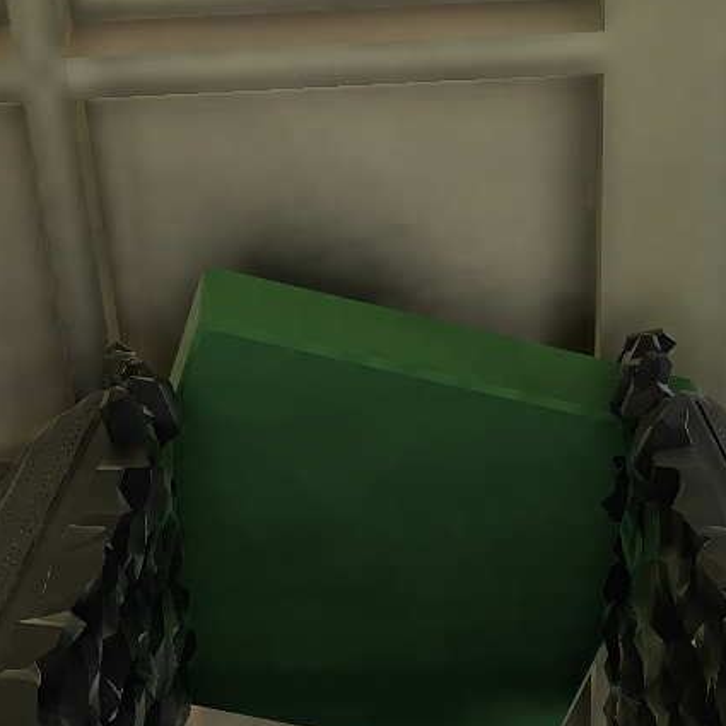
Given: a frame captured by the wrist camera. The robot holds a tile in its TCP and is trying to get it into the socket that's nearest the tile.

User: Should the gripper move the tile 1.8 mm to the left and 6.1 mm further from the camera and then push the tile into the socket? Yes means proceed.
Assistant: No. That move goes the wrong way. Turn the tile 20° anticlockwise, as seen from its rear end. Shift the tile 1.8 mm to the left and 6.1 mm nearer to the camera. Then guide it straight in.
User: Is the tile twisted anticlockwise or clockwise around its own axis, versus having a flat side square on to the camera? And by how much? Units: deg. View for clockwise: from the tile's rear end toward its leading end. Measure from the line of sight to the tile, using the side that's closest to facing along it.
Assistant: 17° clockwise
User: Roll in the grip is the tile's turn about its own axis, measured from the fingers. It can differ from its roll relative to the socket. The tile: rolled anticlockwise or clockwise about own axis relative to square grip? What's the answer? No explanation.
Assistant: clockwise
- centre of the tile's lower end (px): [384, 506]
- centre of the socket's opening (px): [352, 298]
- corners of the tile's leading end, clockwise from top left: [204, 261], [700, 378], [536, 714], [93, 624]
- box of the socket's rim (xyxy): [65, 71, 606, 495]
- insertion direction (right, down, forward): [-0.02, -0.64, 0.77]
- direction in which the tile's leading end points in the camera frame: [-0.02, -0.63, 0.78]
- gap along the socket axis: 10.2 mm
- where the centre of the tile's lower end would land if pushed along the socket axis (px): [384, 384]
